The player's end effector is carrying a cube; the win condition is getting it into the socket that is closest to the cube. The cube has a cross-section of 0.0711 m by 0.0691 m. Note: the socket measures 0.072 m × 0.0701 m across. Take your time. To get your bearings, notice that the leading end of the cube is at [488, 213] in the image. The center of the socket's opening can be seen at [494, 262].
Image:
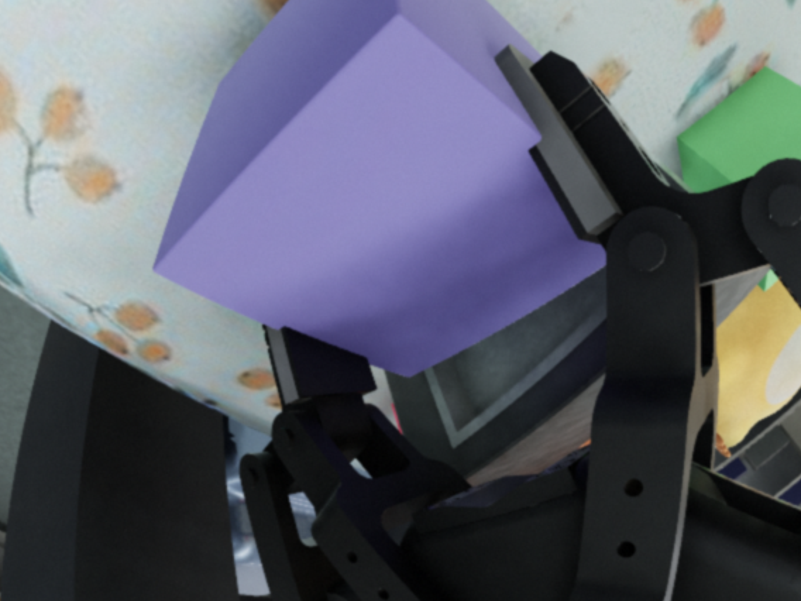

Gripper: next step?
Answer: Tilt the cube's back end 7.7° toward the bottom of the picture, pivoting on its leading end. Twist it 11.6° anticlockwise, as seen from its back end. Move the cube 12.2 mm toward the bottom of the picture and 1.9 mm away from the viewer. Then guide it straight in.
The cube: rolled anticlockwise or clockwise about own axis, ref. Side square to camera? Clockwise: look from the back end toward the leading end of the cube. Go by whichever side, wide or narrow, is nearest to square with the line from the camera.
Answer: clockwise
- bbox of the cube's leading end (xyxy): [391, 65, 649, 378]
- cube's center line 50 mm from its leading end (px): [346, 116]
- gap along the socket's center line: 10.6 mm
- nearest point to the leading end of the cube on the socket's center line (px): [467, 253]
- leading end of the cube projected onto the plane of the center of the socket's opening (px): [514, 224]
